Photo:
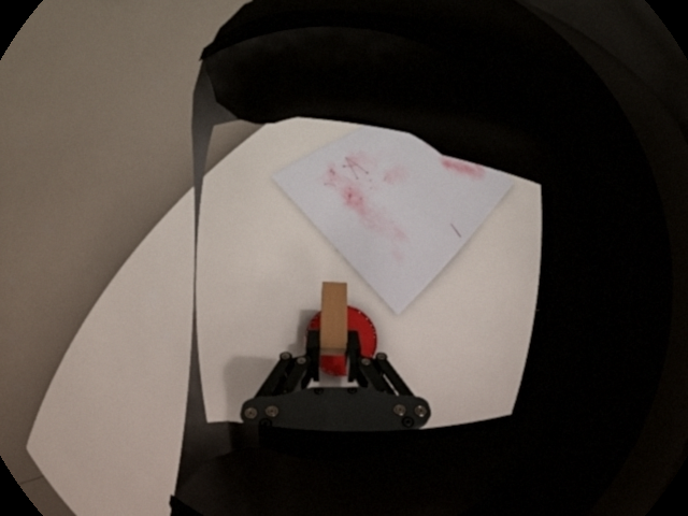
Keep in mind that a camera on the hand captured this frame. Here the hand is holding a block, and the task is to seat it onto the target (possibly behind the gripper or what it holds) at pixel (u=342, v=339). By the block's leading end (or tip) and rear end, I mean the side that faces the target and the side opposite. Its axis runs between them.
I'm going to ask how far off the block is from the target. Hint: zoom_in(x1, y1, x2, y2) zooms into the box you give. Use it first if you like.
zoom_in(230, 240, 440, 450)
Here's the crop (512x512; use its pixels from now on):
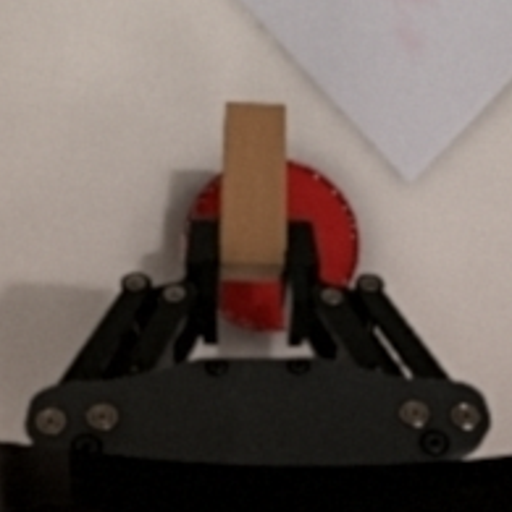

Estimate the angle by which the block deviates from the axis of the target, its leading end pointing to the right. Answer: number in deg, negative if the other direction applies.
+5.2

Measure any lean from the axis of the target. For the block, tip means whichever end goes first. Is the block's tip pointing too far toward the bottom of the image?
Yes

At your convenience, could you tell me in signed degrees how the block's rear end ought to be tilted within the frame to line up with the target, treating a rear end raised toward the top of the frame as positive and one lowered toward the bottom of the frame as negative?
-8.0°

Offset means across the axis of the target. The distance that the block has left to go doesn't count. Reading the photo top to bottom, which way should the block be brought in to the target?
Toward the bottom

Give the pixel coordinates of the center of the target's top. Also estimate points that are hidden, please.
(274, 243)

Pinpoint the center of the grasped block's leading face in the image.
(249, 208)

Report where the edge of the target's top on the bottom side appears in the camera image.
(274, 331)

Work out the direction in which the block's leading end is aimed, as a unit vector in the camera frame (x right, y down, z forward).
[-0.09, 0.48, 0.87]

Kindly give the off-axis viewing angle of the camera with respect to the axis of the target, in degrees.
10.7°

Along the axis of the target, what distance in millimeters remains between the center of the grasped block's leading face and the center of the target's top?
Unclear from nearly end-on: about 15 to 40 mm. A side view would settle it.

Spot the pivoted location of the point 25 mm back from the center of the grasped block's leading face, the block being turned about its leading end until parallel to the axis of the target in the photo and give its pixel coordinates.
(262, 197)

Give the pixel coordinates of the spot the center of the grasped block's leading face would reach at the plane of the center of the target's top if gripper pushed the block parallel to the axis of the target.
(235, 220)
